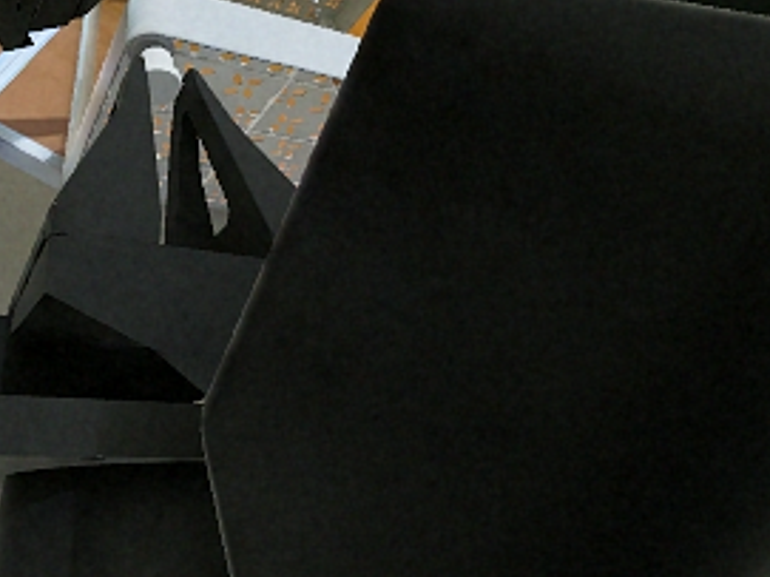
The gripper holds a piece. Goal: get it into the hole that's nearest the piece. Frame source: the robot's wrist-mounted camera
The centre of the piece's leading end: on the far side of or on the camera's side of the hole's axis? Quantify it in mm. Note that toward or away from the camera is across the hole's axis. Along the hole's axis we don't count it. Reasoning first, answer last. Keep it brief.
Leading end at (155, 59), hole at (150, 52)
Gap along the axis ≈ 3.3 mm
Pushed straight in, it lands at (155, 53)
Its miss has a component of 1.1 px away from the camera
Scale that way ≈ 1.78 px/mm
Offset = 1.1 / 1.78 = 0.6 mm
=> 0.6 mm to the far side
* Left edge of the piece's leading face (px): (138, 59)
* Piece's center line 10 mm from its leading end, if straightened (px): (155, 79)
